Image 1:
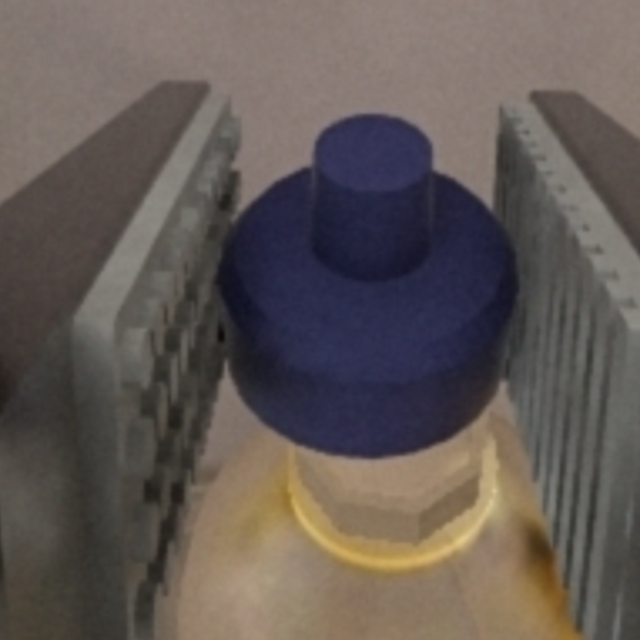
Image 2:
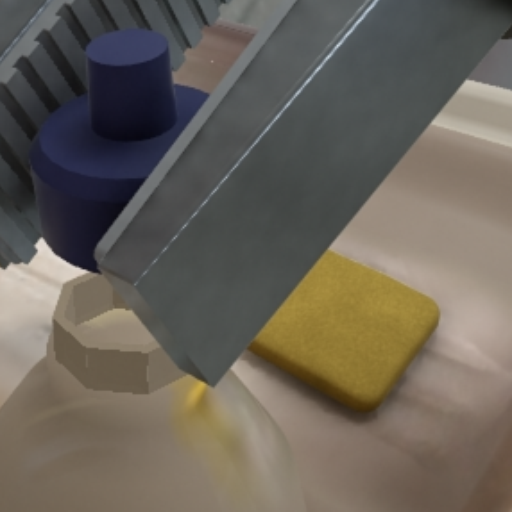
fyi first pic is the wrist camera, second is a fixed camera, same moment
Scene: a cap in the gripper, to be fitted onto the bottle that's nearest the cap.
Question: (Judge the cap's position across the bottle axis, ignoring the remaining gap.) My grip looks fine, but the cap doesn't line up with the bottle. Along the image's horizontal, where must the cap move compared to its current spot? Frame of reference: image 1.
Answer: To the right of it.
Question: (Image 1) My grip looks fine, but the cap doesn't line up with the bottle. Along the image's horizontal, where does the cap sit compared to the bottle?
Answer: To the left of it.
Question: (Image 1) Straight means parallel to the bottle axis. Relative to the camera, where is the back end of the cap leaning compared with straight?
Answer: Away from the camera
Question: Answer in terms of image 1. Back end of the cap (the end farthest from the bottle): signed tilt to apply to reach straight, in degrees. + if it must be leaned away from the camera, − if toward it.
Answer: -4°
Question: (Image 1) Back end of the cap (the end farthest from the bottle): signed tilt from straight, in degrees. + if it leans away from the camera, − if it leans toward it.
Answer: 4°
